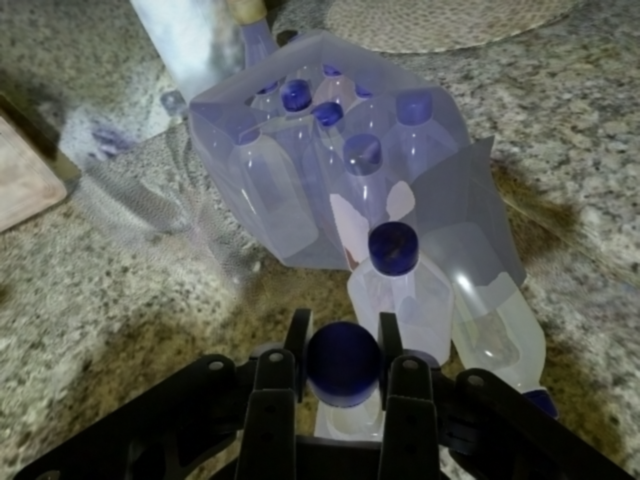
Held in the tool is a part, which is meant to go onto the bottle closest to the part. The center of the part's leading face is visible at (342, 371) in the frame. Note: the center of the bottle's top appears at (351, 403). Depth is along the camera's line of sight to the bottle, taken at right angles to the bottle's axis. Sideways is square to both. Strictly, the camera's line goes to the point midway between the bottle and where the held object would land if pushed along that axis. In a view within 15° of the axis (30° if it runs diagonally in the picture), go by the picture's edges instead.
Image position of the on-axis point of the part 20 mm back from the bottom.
(342, 353)
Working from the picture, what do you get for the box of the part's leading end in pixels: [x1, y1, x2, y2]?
[307, 337, 379, 409]
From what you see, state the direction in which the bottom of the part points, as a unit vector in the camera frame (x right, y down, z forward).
[0.06, 0.62, 0.78]
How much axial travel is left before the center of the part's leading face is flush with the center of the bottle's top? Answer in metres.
0.023 m
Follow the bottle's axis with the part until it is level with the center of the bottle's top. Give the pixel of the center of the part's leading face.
(351, 388)
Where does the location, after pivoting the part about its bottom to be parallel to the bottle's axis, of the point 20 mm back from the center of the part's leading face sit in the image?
(333, 353)
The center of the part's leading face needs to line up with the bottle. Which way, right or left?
left
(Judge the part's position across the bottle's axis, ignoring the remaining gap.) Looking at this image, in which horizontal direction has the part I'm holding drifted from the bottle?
To the right.
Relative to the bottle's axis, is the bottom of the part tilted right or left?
left
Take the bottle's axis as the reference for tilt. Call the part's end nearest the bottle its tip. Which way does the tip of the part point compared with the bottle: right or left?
Left
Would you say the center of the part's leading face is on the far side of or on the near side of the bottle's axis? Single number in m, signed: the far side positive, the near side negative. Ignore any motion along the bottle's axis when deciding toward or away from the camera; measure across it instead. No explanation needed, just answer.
0.006
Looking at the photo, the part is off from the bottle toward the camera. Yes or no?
No
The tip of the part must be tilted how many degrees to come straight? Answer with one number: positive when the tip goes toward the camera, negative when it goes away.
+5°
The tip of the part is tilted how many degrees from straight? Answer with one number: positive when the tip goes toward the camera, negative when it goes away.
-5°
